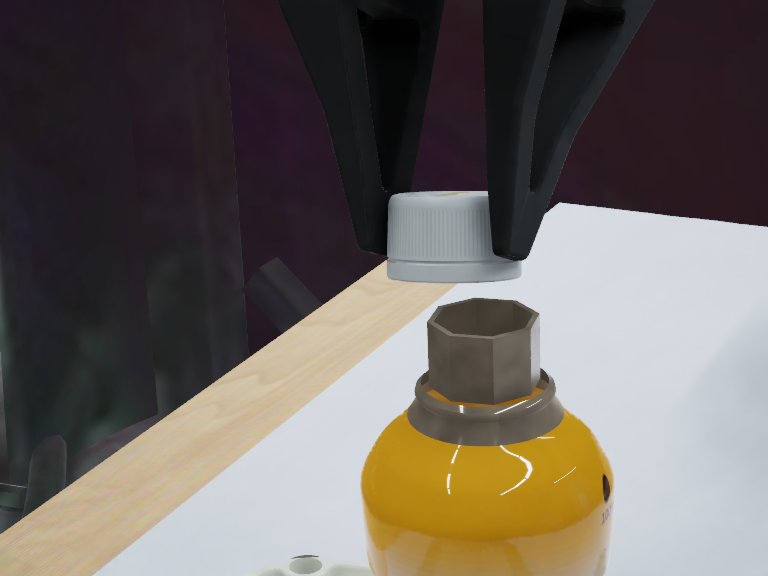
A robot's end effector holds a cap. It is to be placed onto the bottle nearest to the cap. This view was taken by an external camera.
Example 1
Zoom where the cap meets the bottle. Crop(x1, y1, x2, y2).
crop(320, 90, 610, 380)
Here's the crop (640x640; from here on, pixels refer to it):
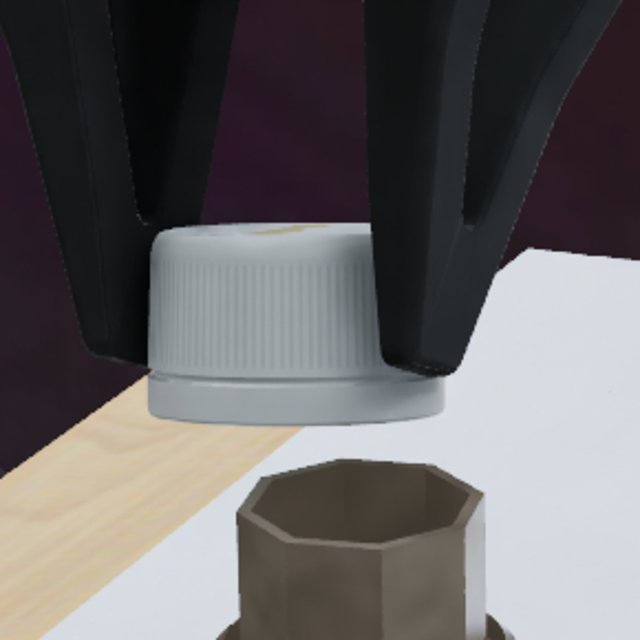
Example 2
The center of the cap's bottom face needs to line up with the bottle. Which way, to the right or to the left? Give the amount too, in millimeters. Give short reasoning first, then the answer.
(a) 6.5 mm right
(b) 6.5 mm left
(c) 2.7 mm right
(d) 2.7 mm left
Lower end at (296, 412), bottle at (360, 502)
Gap along the axis ≈ 6.6 mm
Pushed straight on, it lands at (297, 471)
Its miss has a component of 62.3 px to the left
Scale that way ≈ 9.59 px/mm
Offset = 62.3 / 9.59 = 6.5 mm
Answer: a
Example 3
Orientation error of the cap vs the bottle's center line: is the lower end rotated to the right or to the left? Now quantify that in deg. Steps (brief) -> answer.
Lower end at (296, 412)
10 mm back along its center line: (295, 317)
If it were straight, that would be at (293, 322)
The difference has a component of 1.5 px to the right
At about 9.59 px/mm, that's 1.5 / 9.59 = 0.2 mm
Its rear end leans asin(0.2 / 10) = 1° that way, so its lower end points to the left
Answer: Left, 1°
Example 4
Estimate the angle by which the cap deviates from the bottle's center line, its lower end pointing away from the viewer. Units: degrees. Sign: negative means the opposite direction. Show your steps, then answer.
If it were straight, the cap would be seen about 69° from end-on
It's seen about 85° from end-on
Its rear end leans 85 - 69 = 16° away from the viewer, so its lower end points toward the viewer
Answer: -16
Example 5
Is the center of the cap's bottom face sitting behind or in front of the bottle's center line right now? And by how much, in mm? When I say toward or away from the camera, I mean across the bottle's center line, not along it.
Behind, 9.2 mm
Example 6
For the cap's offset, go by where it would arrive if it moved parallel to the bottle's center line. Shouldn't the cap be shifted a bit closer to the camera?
Yes
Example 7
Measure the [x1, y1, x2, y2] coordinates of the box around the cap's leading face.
[147, 399, 445, 427]
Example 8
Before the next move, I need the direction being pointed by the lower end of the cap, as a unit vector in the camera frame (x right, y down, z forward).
[0.01, 0.99, 0.10]
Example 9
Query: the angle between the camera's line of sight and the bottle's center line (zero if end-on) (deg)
68°
